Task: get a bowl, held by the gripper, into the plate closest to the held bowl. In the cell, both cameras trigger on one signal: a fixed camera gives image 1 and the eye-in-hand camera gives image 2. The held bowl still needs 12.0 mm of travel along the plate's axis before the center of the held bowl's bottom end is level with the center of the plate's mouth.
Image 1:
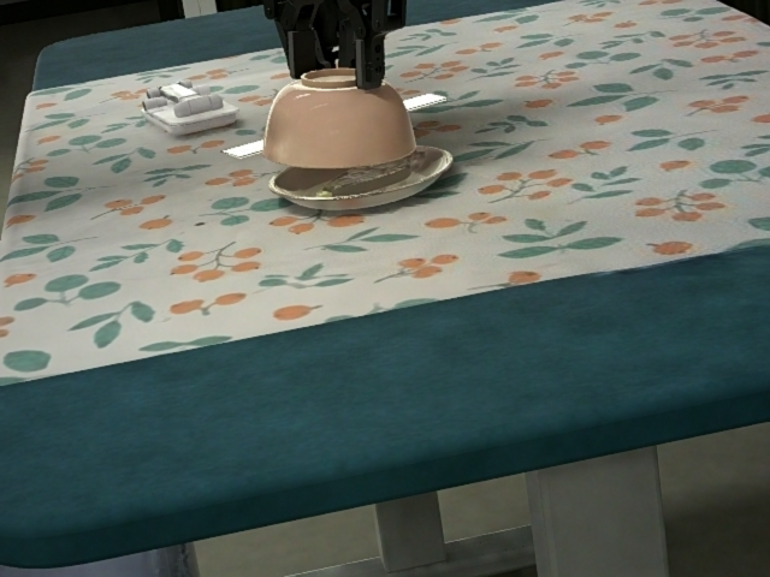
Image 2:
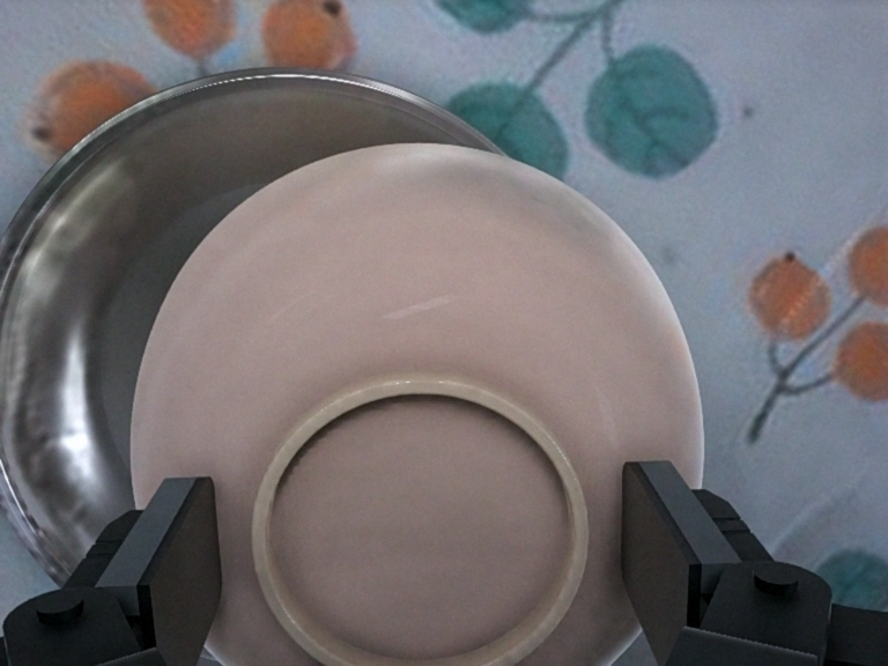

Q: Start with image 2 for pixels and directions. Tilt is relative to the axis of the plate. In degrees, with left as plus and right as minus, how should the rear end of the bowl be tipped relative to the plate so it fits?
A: -3.2°
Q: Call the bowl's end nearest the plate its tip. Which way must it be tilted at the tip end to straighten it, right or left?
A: left
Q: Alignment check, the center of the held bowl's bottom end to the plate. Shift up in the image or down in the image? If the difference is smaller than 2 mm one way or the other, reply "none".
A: Up
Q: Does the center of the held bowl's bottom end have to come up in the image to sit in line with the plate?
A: Yes
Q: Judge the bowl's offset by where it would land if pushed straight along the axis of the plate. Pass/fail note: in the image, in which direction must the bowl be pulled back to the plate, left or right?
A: Left
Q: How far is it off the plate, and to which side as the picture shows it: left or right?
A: 27 mm to the right
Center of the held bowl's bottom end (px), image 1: (339, 150)
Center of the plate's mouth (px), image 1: (360, 170)
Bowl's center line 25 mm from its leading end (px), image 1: (337, 118)
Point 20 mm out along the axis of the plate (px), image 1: (356, 145)
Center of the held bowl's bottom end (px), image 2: (419, 422)
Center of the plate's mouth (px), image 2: (295, 389)
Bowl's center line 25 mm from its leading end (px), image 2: (419, 463)
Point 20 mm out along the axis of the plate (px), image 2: (288, 408)
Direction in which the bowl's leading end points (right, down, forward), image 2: [-0.03, -0.22, 0.97]
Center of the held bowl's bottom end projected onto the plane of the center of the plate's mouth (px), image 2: (416, 410)
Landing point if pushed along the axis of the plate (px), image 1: (341, 165)
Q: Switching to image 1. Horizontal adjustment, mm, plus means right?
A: 14 mm
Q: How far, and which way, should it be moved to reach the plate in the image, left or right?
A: 14 mm right
